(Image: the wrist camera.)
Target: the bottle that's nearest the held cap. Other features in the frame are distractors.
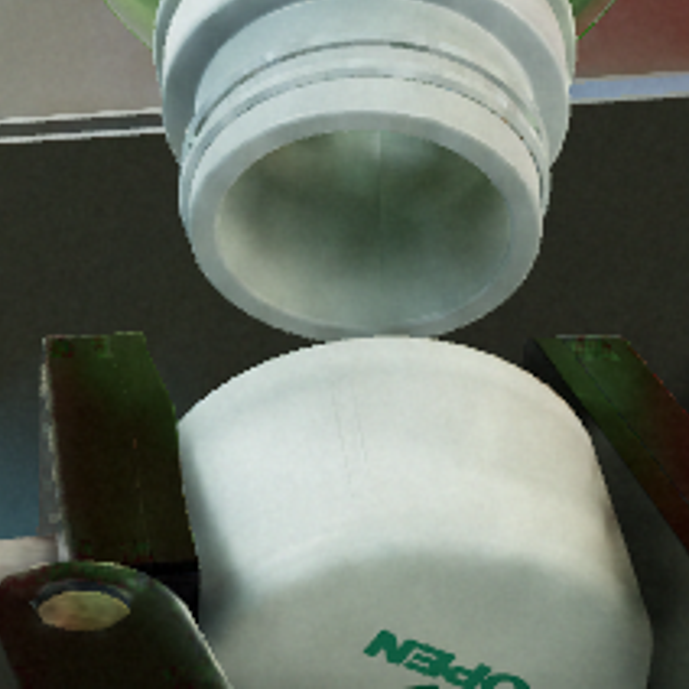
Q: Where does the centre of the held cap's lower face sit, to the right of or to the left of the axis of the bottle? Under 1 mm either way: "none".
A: none
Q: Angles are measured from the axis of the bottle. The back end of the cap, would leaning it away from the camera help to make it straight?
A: Yes
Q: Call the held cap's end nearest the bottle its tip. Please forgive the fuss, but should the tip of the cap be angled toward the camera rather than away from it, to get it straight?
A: Yes
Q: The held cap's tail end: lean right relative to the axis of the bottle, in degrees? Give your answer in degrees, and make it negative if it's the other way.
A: 9
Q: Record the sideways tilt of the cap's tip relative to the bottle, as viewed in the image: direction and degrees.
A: Left, 9°
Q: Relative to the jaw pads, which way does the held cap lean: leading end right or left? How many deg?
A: 0°
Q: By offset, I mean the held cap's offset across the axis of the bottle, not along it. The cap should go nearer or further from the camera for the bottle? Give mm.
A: Further, 2 mm.
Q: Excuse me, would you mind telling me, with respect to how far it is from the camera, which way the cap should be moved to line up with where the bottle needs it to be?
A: Farther from the camera
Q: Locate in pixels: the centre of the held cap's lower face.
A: (363, 500)
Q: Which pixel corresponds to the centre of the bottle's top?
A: (362, 235)
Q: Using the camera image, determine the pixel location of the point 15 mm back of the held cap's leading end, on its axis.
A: (403, 682)
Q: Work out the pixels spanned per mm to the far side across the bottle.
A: 9.4
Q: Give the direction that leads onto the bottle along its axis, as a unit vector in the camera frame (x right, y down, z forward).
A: [0.13, -0.67, 0.73]
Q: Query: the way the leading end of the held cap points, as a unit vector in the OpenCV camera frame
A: [0.00, -0.57, 0.82]
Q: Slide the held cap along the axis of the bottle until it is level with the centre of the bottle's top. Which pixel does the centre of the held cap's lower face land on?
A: (363, 216)
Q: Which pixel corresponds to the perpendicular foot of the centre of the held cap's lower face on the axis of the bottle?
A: (363, 519)
